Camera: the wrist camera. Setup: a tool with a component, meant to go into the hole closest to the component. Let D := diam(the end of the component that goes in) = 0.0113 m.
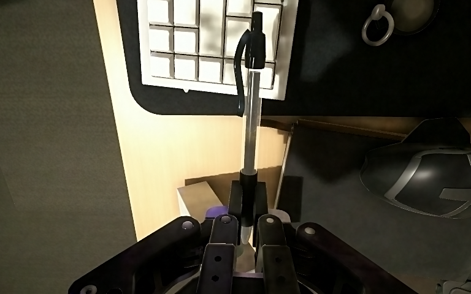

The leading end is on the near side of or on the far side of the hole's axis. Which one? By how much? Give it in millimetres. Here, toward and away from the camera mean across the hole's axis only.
3 mm to the near side

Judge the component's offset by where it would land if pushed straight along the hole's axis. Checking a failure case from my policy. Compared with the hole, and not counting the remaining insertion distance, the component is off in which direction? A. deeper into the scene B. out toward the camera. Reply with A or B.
B

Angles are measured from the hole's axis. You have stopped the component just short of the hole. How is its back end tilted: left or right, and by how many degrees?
Right, 3.8°

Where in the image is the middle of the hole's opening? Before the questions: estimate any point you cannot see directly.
(232,250)

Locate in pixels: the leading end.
(245,242)

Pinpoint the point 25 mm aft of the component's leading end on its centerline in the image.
(246,212)

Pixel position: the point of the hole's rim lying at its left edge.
(220,250)

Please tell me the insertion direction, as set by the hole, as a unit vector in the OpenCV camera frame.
[0.04, 0.92, 0.40]

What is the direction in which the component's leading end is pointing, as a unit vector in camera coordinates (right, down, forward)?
[-0.03, 0.92, 0.39]

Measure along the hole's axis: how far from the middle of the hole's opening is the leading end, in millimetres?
9 mm

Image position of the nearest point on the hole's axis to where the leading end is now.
(231,240)

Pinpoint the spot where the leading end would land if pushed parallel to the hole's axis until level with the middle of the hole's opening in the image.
(245,252)

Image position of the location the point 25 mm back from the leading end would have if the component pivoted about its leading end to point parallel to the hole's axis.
(244,212)
